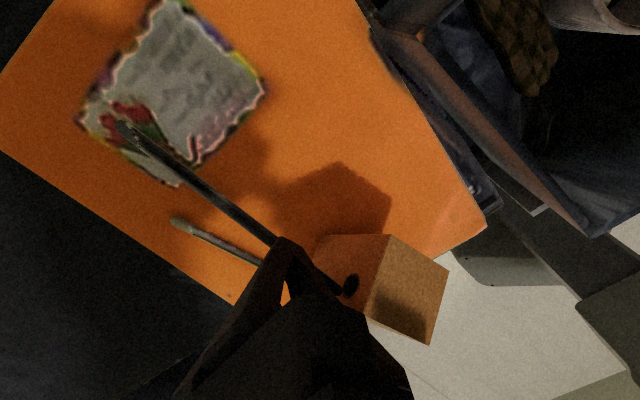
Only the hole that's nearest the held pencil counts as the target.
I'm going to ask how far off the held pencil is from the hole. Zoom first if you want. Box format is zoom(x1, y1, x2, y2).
zoom(290, 230, 390, 330)
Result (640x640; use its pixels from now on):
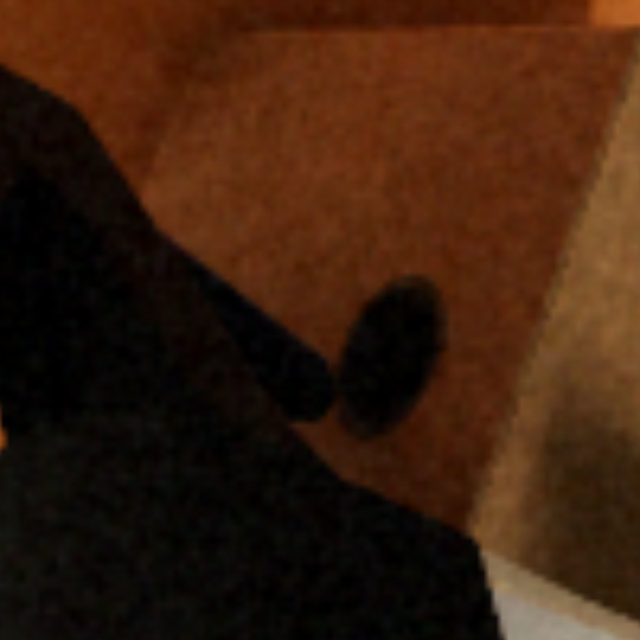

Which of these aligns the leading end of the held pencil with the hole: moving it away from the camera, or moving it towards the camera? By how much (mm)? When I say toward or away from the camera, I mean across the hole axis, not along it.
2.0 mm towards

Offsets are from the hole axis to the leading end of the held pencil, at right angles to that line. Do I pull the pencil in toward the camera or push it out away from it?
Pull it in toward the camera, 2.0 mm.
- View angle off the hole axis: 56 deg
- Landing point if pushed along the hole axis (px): [346, 415]
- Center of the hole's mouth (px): [388, 355]
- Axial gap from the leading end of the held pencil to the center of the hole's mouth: 2.4 mm
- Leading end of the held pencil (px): [324, 404]

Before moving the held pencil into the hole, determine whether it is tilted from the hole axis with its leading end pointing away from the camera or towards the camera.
Towards

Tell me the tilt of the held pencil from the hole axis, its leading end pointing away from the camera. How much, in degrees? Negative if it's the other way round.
-11
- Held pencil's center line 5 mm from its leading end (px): [277, 368]
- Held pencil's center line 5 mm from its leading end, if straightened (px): [277, 380]

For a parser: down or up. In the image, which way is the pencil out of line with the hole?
down
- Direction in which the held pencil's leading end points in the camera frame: [0.77, 0.62, 0.15]
